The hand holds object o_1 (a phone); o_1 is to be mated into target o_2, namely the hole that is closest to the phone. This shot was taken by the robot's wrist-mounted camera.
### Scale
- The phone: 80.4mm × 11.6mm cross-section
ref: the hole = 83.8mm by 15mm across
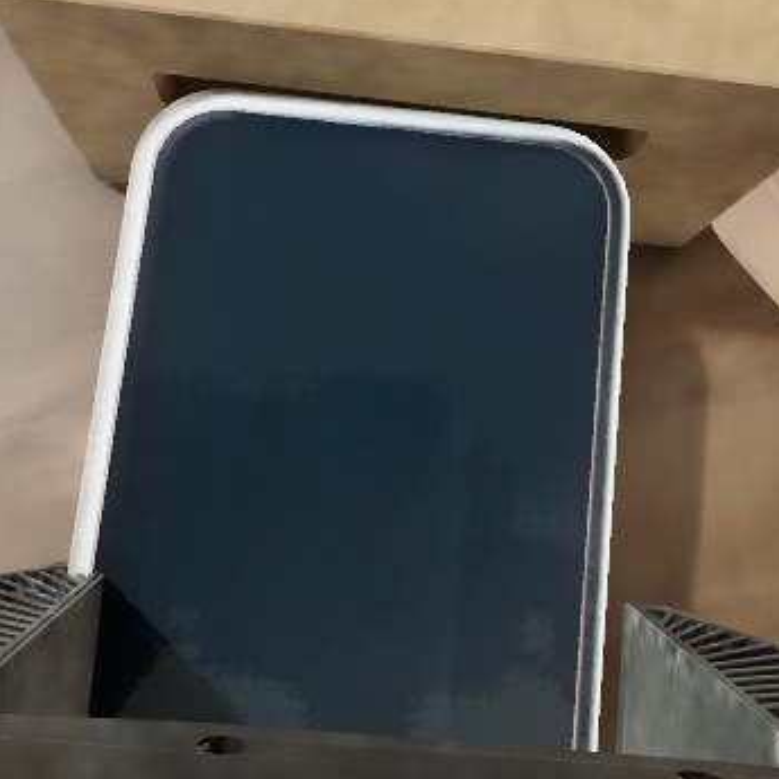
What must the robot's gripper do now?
Swing the phone's back end 8° toward the viewer, pivoting on its leading end. Shift the phone 1.6 mm to the right and 6.0 mm away from the viewer. Then push it straight in.
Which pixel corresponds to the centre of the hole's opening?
(399, 119)
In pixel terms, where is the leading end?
(391, 112)
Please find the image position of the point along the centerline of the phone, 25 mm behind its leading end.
(374, 261)
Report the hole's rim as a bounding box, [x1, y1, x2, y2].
[149, 71, 652, 162]
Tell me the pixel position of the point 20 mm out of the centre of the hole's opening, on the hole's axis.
(388, 229)
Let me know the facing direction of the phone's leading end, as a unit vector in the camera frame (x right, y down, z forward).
[0.11, -0.98, 0.18]
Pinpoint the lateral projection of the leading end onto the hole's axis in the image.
(398, 127)
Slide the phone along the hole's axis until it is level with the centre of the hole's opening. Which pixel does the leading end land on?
(392, 104)
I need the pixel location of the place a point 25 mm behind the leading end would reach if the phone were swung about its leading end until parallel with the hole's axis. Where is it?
(375, 257)
